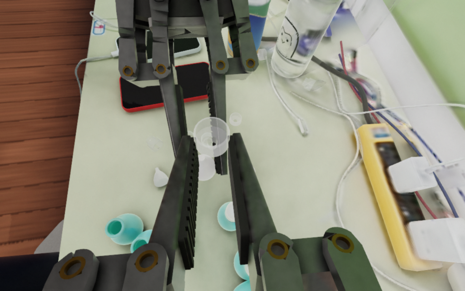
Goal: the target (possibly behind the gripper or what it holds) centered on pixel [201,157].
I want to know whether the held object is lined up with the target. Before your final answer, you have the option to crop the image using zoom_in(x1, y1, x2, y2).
zoom_in(140, 100, 240, 200)
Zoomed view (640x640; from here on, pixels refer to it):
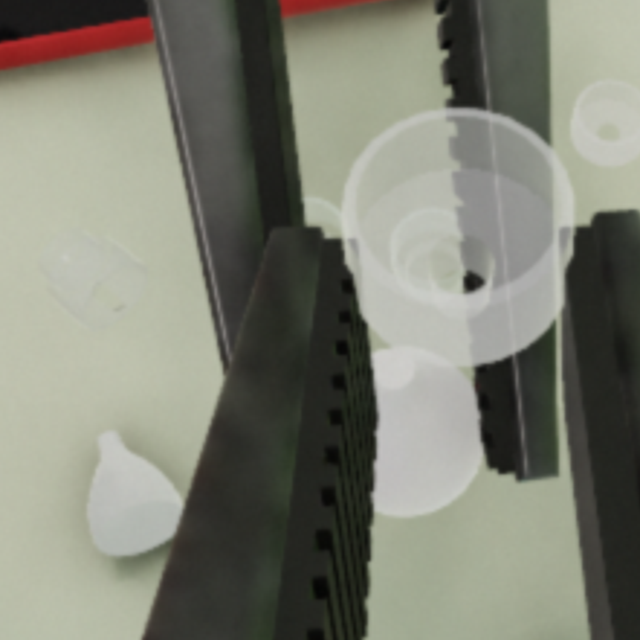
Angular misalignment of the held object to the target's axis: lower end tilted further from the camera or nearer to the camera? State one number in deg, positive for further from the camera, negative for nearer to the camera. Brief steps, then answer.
If it were straight, the held object would be seen about 23° from end-on
It's seen about 26° from end-on
Its top leans 26 - 23 = 3° further from the camera, so its lower end points nearer to the camera
So: -3
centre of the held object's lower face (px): (461,294)
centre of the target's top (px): (393,368)
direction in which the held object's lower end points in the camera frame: [-0.07, 0.45, 0.89]
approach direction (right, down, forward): [-0.07, 0.39, 0.92]
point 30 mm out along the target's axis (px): (372,252)
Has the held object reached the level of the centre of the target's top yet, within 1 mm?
no
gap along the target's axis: 20.9 mm
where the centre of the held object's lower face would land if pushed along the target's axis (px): (464,370)
